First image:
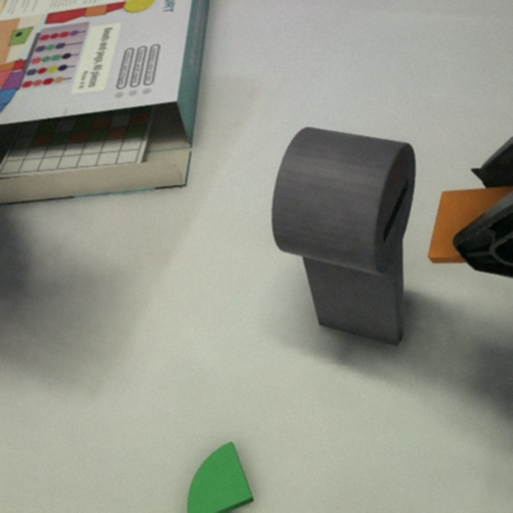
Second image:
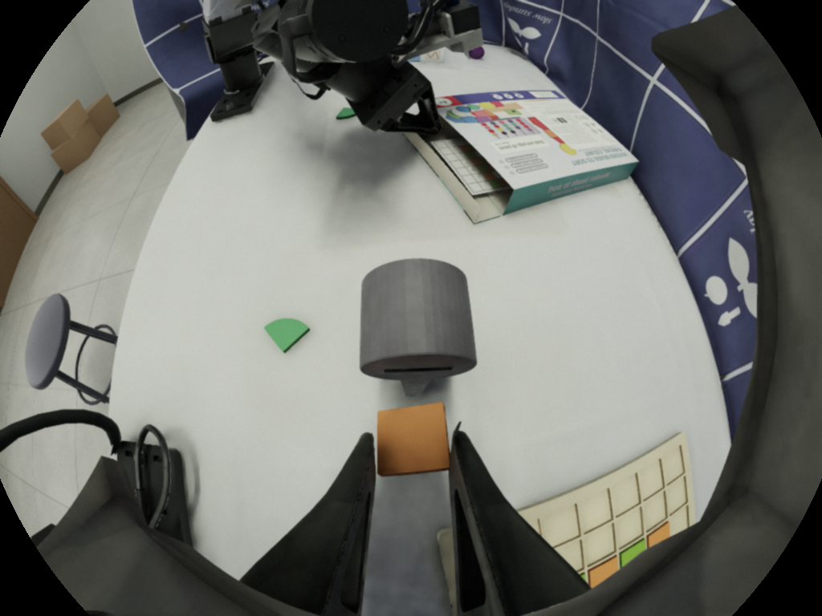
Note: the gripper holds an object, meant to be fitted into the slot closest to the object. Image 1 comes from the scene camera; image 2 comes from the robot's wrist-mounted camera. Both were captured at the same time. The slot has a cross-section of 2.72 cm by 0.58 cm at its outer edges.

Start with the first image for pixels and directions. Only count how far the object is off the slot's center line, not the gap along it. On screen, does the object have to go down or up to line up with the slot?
Up
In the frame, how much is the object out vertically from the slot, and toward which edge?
2.9 mm, toward the bottom edge
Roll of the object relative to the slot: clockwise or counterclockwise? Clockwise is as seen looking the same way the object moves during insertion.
Counterclockwise
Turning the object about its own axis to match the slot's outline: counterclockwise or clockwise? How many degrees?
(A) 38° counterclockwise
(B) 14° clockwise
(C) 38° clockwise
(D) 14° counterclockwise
B
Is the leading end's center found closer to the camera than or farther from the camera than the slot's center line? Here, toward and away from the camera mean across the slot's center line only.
Closer
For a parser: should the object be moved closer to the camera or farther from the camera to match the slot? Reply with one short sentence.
It should be moved farther from the camera.
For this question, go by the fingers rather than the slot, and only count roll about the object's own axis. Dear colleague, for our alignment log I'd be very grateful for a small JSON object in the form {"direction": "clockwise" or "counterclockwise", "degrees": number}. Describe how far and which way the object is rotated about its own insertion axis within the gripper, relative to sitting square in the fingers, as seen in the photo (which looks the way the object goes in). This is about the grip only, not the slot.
{"direction": "counterclockwise", "degrees": 14}
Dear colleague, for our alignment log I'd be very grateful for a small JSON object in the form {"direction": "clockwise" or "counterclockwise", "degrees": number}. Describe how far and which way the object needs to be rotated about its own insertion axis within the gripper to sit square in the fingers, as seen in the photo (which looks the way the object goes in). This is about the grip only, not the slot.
{"direction": "clockwise", "degrees": 14}
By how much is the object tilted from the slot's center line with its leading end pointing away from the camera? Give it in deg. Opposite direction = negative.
16
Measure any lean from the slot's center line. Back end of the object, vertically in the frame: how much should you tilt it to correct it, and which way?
13°, down
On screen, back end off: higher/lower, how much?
Higher, 13°
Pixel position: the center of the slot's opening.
(396, 209)
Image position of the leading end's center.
(436, 226)
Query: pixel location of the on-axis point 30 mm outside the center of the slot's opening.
(484, 227)
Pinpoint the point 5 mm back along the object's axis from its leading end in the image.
(450, 226)
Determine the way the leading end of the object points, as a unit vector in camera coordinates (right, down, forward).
[-0.78, 0.02, 0.63]
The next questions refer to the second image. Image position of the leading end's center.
(410, 408)
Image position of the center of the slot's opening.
(418, 369)
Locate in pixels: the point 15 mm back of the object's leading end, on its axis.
(412, 445)
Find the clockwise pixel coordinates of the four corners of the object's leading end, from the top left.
(377, 410), (443, 401), (444, 405), (380, 414)
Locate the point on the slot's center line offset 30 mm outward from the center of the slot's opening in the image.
(422, 446)
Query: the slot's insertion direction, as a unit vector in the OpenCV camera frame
[-0.04, -0.91, 0.41]
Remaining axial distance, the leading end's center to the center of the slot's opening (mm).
15.3 mm
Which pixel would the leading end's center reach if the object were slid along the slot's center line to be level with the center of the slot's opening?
(409, 370)
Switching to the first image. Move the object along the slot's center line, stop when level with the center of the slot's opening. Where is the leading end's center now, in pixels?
(392, 217)
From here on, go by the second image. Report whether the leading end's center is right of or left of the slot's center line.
Left
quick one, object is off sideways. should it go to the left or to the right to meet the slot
to the right
